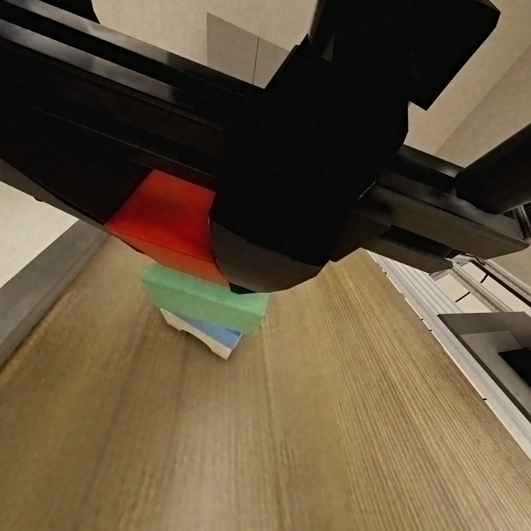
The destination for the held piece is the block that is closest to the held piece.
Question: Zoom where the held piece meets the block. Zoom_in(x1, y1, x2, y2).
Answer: zoom_in(40, 110, 310, 380)
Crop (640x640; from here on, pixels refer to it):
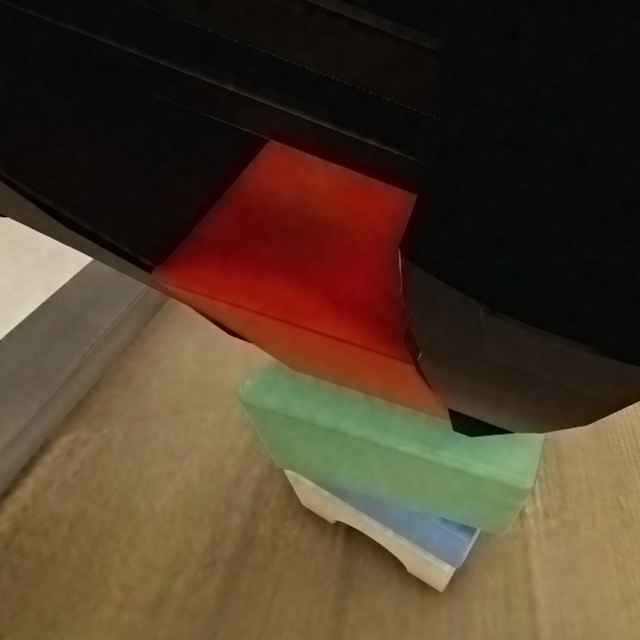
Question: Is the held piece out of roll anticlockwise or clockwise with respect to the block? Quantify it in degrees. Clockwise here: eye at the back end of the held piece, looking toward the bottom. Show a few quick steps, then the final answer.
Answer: Across its bottom, its midline runs from (332, 300) to (483, 351)
Matched to the block, that would run from (332, 301) to (484, 350)
So it's rolled about 1° clockwise
Answer: 1 degree clockwise
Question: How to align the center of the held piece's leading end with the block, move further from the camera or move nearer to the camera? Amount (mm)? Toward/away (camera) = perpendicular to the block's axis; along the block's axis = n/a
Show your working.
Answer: Bottom at (408, 326), block at (418, 384)
Gap along the axis ≈ 14.8 mm
Pushed straight on, it lands at (408, 377)
Its miss has a component of 7.1 px further from the camera
Scale that way ≈ 3.68 px/mm
Offset = 7.1 / 3.68 = 1.9 mm
Answer: 1.9 mm nearer
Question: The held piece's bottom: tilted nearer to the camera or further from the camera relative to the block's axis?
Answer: Further
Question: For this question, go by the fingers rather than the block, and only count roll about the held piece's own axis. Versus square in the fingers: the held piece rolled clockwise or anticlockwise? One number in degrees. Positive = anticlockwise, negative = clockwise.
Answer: 2
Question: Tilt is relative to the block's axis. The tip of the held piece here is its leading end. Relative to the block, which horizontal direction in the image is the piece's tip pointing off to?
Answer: Right
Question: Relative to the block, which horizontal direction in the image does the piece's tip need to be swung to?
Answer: Left
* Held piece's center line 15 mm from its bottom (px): (388, 282)
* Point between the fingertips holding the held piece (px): (400, 319)
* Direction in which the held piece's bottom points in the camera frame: [-0.13, 0.32, 0.94]
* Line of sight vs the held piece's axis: 27 degrees
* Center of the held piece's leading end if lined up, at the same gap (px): (420, 334)
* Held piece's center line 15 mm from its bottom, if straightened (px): (408, 255)
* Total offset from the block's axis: 2.8 mm
